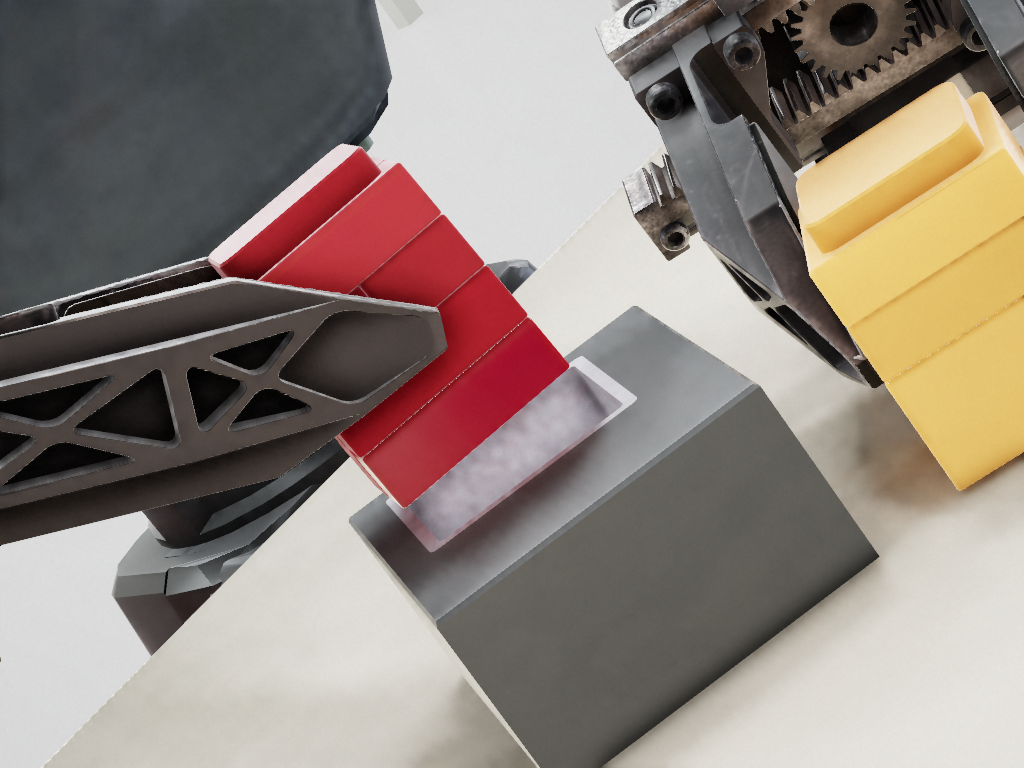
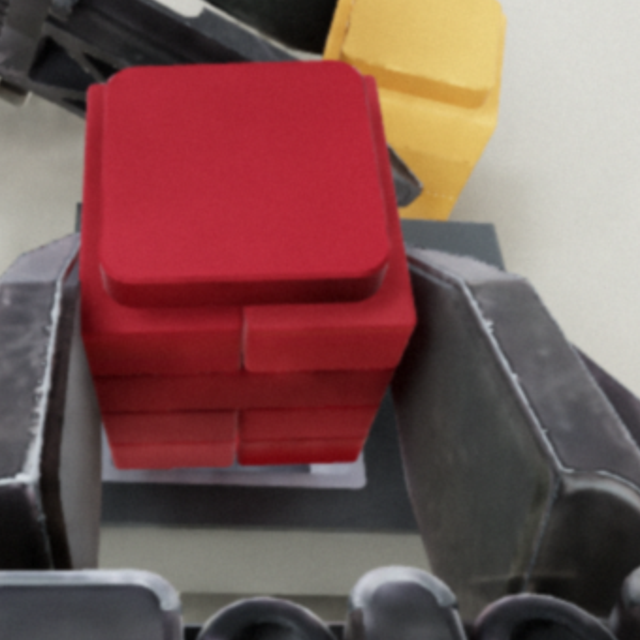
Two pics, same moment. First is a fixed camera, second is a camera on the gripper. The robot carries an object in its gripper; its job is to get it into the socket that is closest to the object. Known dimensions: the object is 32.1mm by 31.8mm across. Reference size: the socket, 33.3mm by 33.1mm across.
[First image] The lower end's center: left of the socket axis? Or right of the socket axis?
left
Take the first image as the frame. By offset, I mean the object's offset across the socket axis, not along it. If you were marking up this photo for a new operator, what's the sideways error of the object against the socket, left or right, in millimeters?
Left, 2.4 mm
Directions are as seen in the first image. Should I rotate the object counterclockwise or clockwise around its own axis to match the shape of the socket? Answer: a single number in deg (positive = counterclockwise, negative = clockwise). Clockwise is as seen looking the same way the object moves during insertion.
-1.0
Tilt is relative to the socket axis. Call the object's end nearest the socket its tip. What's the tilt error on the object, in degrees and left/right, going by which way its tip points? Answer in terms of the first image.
4.1° right
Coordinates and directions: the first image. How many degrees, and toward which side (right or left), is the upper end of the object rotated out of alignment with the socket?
4.1° to the left
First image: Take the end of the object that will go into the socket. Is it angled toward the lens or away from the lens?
Toward the lens
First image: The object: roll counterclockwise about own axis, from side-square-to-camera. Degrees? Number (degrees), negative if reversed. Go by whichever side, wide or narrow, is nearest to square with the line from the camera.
3.2
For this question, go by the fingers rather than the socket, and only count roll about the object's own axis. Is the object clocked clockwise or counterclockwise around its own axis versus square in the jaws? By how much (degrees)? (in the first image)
counterclockwise, 0.6°
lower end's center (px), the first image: (471, 428)
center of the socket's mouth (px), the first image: (508, 451)
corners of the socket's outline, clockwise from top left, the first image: (397, 496), (573, 365), (624, 404), (440, 542)
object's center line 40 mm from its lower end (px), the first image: (296, 220)
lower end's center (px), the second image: (230, 359)
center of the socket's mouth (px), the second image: (227, 366)
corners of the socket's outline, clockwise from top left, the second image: (117, 270), (327, 279), (350, 474), (109, 467)
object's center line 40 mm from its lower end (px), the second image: (238, 182)
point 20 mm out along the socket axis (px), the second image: (246, 289)
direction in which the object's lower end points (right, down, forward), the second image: [0.03, 0.49, 0.87]
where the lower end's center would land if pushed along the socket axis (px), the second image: (224, 380)
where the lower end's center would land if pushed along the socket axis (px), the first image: (494, 460)
